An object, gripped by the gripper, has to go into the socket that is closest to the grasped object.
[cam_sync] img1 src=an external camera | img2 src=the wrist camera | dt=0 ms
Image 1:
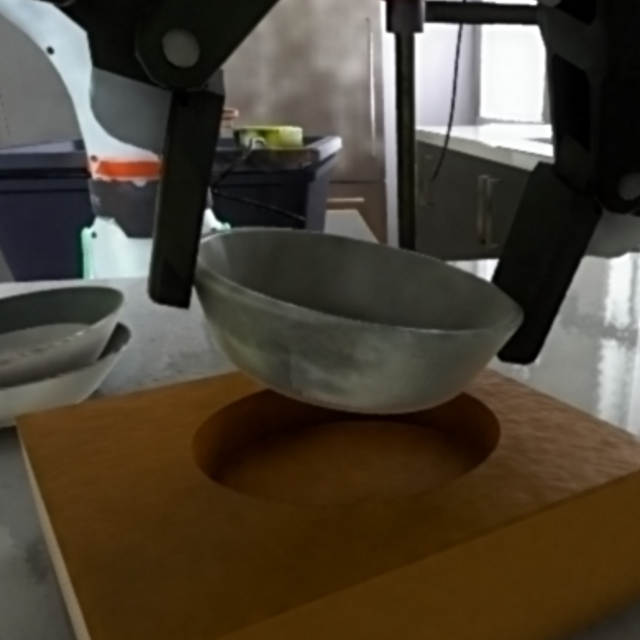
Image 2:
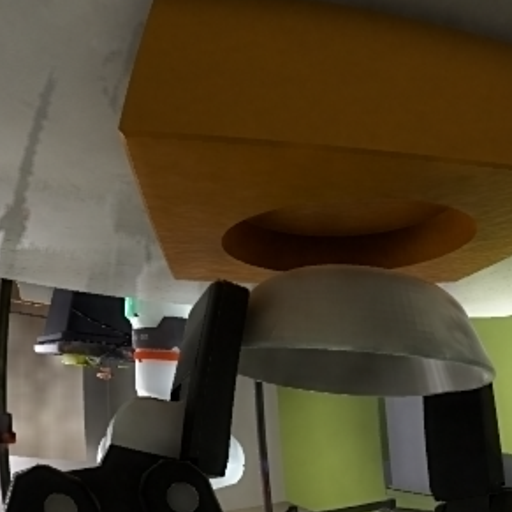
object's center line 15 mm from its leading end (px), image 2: (353, 351)
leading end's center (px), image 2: (357, 295)
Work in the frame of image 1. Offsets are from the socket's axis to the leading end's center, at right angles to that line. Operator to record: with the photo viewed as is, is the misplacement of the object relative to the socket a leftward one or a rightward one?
Leftward
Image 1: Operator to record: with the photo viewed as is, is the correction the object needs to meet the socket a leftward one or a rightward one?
Rightward
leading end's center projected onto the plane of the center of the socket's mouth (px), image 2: (353, 246)
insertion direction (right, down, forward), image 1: [0.01, 0.92, 0.40]
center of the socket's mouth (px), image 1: (349, 427)
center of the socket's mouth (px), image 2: (350, 246)
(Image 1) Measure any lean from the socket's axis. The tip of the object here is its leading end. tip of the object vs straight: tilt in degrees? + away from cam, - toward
+2.1°
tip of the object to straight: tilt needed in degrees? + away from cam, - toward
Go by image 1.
-2.1°
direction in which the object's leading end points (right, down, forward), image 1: [-0.22, 0.89, 0.39]
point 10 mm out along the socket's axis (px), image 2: (352, 282)
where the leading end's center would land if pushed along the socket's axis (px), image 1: (345, 428)
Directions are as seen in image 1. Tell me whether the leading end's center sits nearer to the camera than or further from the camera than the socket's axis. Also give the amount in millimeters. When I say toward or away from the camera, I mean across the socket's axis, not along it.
0.4 mm nearer
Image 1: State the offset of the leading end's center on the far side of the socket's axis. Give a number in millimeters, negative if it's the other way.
-0.4
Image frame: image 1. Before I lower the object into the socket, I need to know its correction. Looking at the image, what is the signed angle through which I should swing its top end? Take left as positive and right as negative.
12.9°
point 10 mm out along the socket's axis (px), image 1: (346, 386)
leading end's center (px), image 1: (341, 372)
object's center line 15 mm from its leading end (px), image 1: (354, 306)
